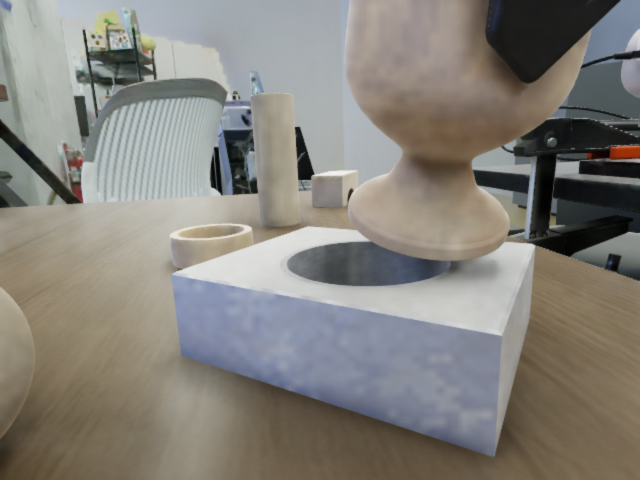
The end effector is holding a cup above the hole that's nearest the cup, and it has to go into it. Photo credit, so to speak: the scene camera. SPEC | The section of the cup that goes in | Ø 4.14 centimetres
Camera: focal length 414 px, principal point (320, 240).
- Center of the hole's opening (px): (366, 259)
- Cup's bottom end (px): (424, 218)
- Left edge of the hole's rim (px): (288, 258)
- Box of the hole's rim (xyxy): [286, 241, 450, 286]
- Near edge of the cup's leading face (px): (426, 260)
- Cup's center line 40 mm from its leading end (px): (454, 56)
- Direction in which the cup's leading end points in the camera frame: [-0.03, 0.85, 0.52]
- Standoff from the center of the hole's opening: 11.3 mm
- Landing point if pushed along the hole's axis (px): (424, 259)
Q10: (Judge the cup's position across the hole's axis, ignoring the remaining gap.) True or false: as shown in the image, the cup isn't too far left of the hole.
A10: True
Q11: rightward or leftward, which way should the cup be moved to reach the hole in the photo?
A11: leftward
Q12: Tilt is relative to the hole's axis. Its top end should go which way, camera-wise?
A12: Away from the camera.
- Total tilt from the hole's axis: 19°
